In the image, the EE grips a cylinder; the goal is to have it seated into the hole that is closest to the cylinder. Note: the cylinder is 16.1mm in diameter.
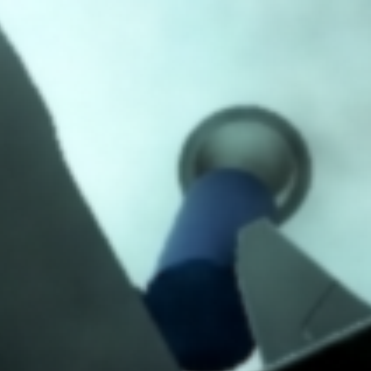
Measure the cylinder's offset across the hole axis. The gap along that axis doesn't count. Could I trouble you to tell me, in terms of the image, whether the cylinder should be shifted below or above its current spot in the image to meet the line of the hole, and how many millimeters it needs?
Above, 7 mm
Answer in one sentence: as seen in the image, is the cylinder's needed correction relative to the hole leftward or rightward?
Its needed correction is rightward.
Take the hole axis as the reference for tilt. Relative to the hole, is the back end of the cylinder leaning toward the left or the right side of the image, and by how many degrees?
Toward the left side, 3 degrees
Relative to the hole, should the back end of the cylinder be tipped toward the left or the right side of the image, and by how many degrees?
Toward the right side, 3 degrees
